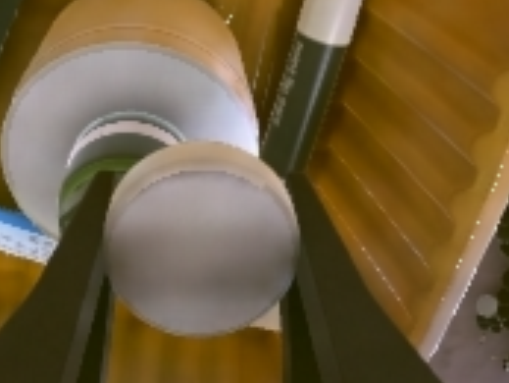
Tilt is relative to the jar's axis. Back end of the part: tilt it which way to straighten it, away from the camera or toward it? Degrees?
Away from the camera, 11°
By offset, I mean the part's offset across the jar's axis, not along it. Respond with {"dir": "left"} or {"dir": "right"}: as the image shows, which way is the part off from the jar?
{"dir": "right"}
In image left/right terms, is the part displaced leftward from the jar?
No
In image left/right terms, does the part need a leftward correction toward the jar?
Yes
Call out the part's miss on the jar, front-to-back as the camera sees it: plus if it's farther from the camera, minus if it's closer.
-14.1 mm
